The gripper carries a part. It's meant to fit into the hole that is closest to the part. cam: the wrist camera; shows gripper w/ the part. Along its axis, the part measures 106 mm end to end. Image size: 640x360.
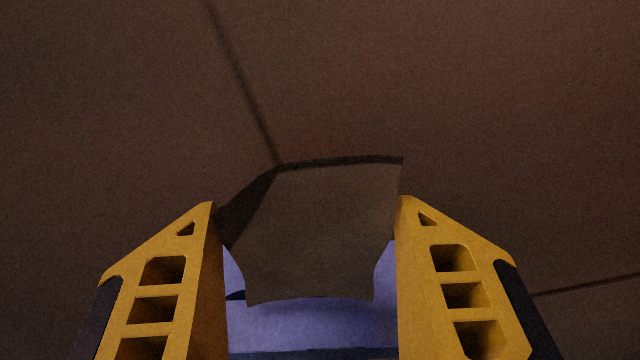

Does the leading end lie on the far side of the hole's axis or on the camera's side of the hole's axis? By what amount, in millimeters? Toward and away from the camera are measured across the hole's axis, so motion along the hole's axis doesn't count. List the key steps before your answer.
Leading end at (310, 300), hole at (288, 291)
Gap along the axis ≈ 5.5 mm
Pushed straight in, it lands at (309, 304)
Its miss has a component of 13.0 px towards the camera
Scale that way ≈ 2.06 px/mm
Offset = 13.0 / 2.06 = 6.3 mm
Final answer: 6.3 mm to the camera's side
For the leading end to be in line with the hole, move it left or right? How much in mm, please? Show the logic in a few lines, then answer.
Leading end at (310, 300), hole at (288, 291)
Gap along the axis ≈ 5.5 mm
Pushed straight in, it lands at (309, 304)
Its miss has a component of 21.7 px right
Scale that way ≈ 2.13 px/mm
Offset = 21.7 / 2.13 = 10.2 mm
Final answer: 10.2 mm left
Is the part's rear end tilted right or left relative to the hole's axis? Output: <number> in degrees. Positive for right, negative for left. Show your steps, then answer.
Leading end at (310, 300)
50 mm back along its center line: (311, 252)
If it were straight, that would be at (313, 252)
The difference has a component of 1.7 px left
At about 2.74 px/mm, that's 1.7 / 2.74 = 0.6 mm
Its rear end leans asin(0.6 / 50) = 1° that way, so its leading end points right
Final answer: -1
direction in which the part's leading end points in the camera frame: [-0.03, 0.57, 0.82]
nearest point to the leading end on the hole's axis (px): (288, 287)
